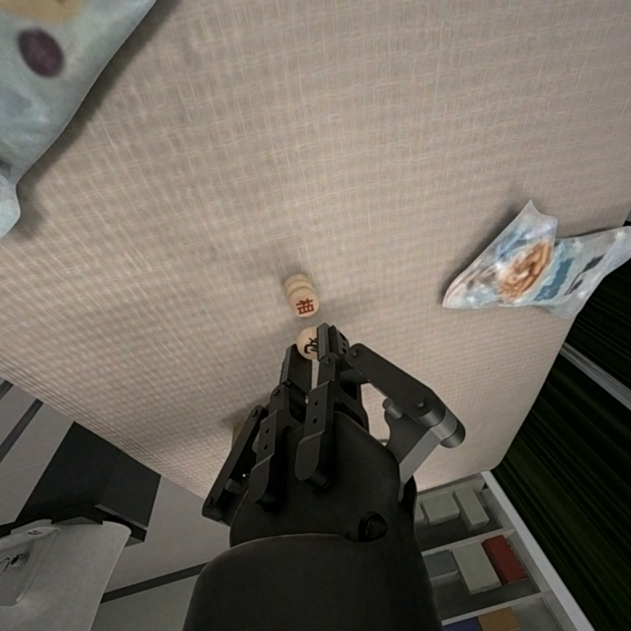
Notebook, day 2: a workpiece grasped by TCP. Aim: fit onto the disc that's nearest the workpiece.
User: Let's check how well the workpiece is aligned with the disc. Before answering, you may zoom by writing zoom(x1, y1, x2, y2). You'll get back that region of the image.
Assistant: zoom(250, 280, 360, 390)
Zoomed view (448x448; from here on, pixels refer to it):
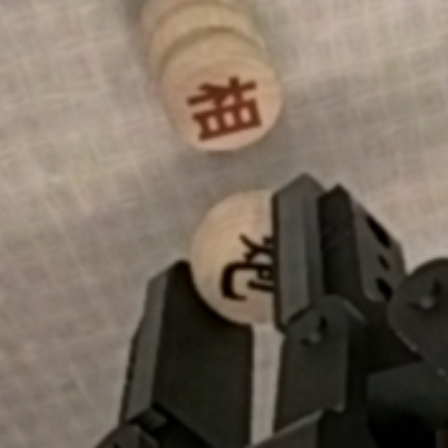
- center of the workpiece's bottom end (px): (261,241)
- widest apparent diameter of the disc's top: 116 px
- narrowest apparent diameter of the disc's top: 93 px
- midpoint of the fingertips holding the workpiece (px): (262,280)
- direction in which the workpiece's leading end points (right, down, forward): [0.07, -0.47, 0.88]
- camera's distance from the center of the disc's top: 21.5 cm
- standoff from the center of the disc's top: 27.8 mm
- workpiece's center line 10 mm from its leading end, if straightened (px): (271,279)
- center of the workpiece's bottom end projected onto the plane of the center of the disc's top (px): (238,151)
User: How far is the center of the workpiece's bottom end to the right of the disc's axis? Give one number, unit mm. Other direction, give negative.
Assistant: 0.5
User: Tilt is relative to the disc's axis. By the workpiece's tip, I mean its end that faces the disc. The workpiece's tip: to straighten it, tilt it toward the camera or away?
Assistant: Toward, by 12°.
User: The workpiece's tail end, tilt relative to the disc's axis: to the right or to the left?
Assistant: left
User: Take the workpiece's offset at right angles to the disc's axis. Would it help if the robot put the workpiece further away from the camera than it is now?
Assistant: No
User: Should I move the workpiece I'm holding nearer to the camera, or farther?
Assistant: I should move it nearer.
